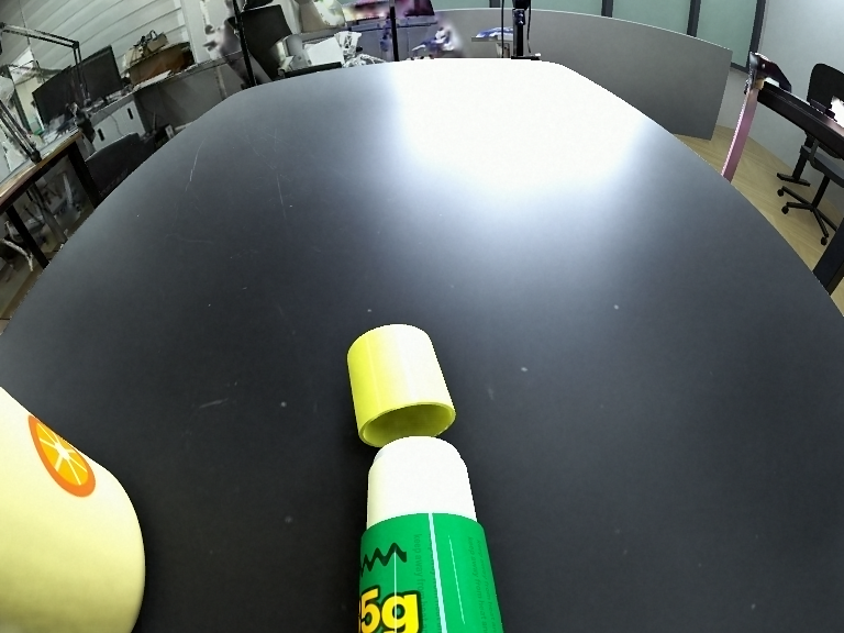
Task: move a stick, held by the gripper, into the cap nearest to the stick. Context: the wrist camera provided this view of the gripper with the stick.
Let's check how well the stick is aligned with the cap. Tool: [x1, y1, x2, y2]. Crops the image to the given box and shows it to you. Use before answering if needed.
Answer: [200, 273, 560, 633]
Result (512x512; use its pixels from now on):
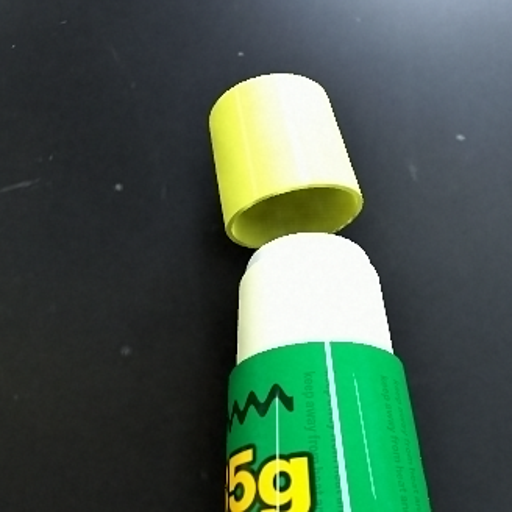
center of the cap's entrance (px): (295, 220)
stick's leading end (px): (308, 271)
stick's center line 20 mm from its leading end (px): (314, 357)
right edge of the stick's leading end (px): (369, 261)
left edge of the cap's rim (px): (232, 234)
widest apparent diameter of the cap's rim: 128 px
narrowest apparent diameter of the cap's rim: 52 px
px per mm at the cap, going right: 4.7
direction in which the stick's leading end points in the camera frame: [-0.07, -0.48, 0.87]
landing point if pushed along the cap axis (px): (293, 216)
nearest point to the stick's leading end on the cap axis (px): (309, 274)
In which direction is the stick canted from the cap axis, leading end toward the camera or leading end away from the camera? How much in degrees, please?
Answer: 20° away
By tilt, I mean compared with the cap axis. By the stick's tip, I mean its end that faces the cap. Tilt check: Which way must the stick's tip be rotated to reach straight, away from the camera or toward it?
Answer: The tip must be rotated 20° toward the camera.
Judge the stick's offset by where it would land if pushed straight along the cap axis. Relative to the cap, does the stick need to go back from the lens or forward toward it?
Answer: Back from the lens, 2 mm.
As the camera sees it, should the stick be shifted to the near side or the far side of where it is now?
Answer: the far side
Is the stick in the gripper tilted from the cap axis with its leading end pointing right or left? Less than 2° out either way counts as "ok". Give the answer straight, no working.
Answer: right
